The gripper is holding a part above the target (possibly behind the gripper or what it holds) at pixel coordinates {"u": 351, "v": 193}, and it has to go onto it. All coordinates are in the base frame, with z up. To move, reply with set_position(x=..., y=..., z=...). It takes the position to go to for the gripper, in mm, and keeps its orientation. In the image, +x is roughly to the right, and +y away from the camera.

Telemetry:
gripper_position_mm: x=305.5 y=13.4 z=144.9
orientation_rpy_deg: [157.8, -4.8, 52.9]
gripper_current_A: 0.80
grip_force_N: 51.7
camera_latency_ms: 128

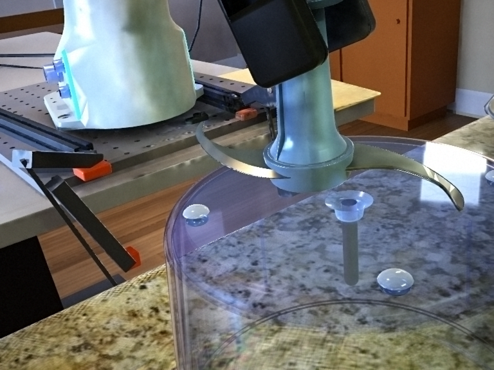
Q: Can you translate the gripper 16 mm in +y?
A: set_position(x=305.5, y=29.4, z=144.9)
